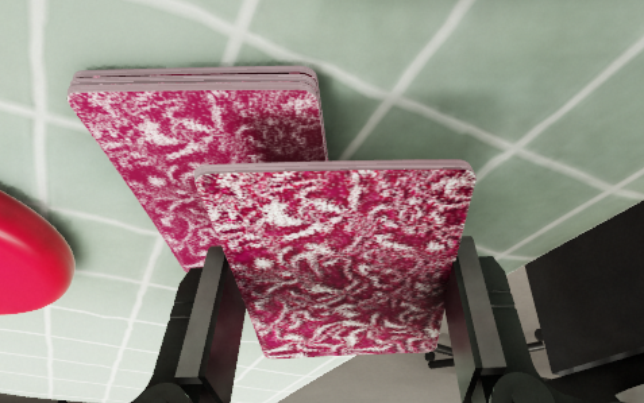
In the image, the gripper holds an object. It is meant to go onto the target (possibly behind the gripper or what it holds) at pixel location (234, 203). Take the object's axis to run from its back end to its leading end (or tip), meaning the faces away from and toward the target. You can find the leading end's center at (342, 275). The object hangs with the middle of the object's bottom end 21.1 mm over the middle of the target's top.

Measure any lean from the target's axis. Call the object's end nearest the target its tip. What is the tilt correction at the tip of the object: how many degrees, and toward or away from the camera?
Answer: 6.2° toward the camera

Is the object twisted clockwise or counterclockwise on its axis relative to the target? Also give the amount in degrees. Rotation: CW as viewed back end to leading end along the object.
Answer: 0.0°

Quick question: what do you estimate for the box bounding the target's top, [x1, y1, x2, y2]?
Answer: [56, 83, 341, 272]

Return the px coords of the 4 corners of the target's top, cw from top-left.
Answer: (56, 90), (318, 83), (341, 271), (185, 272)

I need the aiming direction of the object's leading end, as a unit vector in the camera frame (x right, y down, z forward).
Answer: [0.00, -0.72, 0.70]

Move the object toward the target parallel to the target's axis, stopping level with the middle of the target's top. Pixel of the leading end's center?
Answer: (343, 211)

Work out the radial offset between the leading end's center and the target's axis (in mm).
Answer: 32.6 mm
